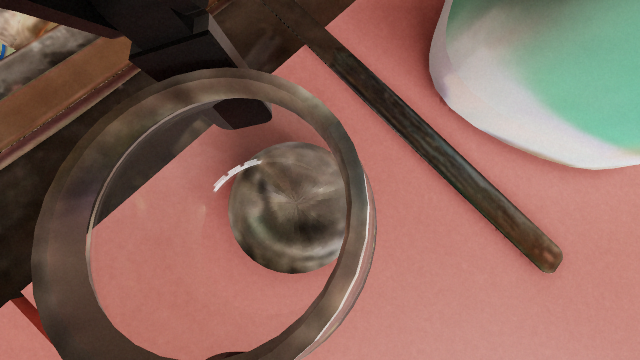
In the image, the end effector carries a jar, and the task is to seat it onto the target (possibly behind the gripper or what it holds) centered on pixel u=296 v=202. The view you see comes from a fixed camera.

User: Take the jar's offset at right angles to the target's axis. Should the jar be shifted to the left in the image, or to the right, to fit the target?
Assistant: It should be shifted to the right.
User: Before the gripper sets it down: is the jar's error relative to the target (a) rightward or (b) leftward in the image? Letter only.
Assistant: b
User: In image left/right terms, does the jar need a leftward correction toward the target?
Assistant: No
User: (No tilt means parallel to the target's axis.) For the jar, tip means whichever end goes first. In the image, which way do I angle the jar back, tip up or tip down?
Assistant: Tip up
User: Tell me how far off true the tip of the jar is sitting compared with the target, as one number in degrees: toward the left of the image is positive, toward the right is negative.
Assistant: -7°
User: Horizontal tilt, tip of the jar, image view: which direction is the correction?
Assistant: Left
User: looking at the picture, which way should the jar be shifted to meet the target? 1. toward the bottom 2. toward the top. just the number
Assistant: 2
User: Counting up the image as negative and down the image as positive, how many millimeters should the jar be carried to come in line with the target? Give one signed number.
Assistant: -14.0 mm
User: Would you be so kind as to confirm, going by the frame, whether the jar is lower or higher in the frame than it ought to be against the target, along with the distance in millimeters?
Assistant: Lower, 14.0 mm
